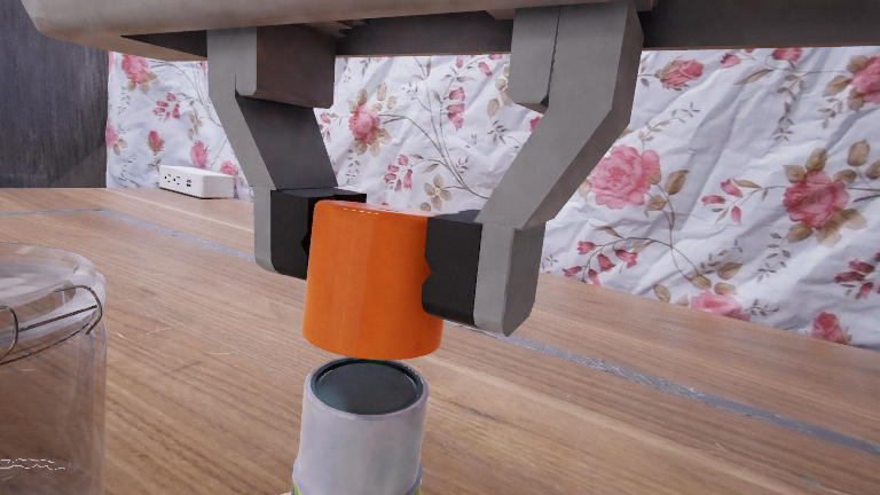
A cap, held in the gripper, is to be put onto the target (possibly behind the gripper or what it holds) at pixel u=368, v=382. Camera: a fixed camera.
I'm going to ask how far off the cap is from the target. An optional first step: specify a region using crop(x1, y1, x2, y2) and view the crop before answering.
crop(200, 180, 510, 490)
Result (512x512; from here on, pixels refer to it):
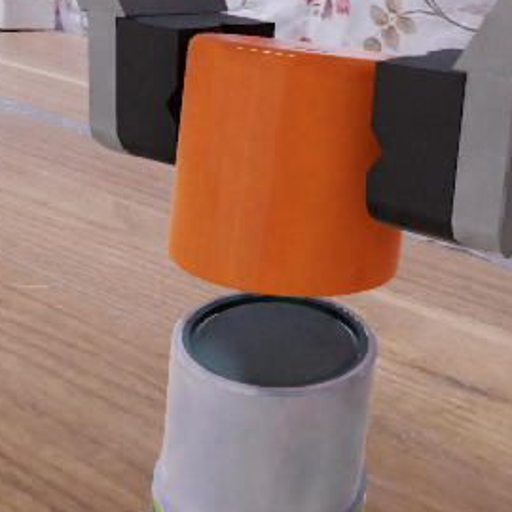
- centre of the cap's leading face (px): (285, 253)
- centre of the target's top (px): (277, 333)
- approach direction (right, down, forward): [-0.13, 0.97, 0.21]
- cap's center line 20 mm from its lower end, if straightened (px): (302, 87)
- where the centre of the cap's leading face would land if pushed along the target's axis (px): (277, 334)

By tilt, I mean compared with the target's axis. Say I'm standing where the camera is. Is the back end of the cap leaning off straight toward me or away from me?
Away
